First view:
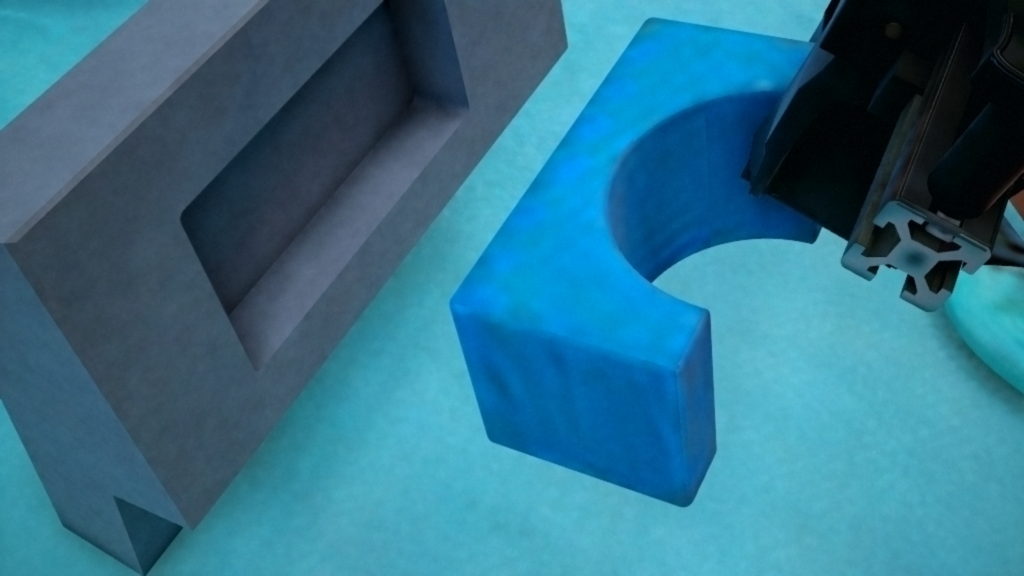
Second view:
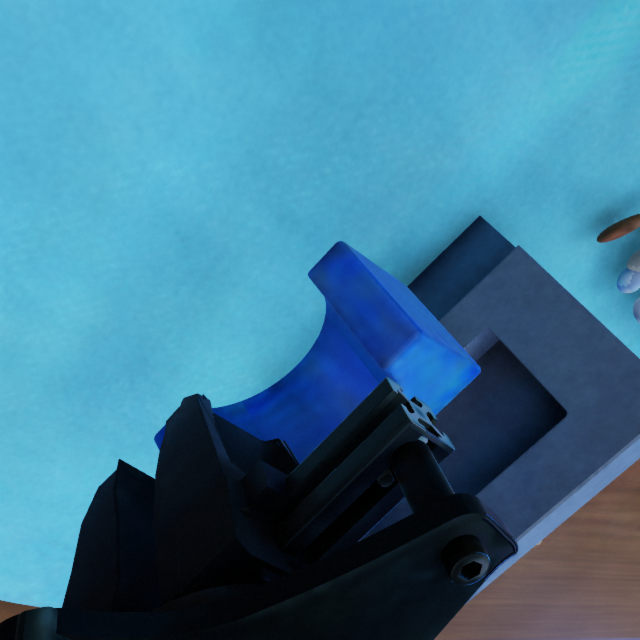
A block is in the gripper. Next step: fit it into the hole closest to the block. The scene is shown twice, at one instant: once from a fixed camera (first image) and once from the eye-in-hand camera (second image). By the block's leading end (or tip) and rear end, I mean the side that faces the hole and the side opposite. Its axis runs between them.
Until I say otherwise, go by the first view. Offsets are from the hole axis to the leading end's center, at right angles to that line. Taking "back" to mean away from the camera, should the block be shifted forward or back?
forward

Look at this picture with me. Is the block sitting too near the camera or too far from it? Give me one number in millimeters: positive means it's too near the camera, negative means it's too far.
-7 mm

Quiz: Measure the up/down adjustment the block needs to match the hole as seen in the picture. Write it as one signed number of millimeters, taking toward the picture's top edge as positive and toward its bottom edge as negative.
+1 mm

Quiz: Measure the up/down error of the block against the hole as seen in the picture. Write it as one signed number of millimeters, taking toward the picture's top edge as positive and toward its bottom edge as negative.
-1 mm
